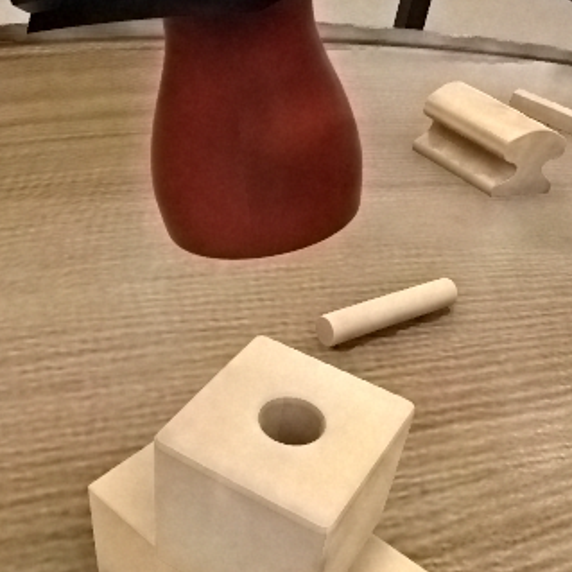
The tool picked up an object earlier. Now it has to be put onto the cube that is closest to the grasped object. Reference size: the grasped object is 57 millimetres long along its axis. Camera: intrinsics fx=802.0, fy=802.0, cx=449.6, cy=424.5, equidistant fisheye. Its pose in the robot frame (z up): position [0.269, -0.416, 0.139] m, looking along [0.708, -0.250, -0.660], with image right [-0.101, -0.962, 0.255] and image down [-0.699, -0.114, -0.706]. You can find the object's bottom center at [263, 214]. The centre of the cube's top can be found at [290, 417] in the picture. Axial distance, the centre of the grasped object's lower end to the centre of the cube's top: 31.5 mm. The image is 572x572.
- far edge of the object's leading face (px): [275, 175]
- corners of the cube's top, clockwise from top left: [147, 436], [261, 327], [419, 401], [330, 531]
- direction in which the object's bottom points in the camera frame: [0.01, 0.75, 0.66]
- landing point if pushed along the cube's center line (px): [239, 402]

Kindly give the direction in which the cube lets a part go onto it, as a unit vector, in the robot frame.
[0.00, 0.00, -1.00]

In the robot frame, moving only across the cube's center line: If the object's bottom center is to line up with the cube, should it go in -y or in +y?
-y

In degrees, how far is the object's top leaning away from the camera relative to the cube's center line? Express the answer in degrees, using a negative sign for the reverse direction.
3

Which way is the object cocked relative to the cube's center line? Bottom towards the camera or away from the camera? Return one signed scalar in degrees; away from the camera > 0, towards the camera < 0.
-3

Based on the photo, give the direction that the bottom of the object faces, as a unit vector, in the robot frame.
[-0.05, -0.26, -0.96]

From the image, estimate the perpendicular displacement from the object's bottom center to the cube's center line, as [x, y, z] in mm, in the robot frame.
[-1.9, -7.6, 0.0]

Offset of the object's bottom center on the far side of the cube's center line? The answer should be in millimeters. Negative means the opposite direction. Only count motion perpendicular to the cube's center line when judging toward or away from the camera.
1.7

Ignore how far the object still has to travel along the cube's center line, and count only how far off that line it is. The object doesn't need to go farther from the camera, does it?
No, it doesn't.

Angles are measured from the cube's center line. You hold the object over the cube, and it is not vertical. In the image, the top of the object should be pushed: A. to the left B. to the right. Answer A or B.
B

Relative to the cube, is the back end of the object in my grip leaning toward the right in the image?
No
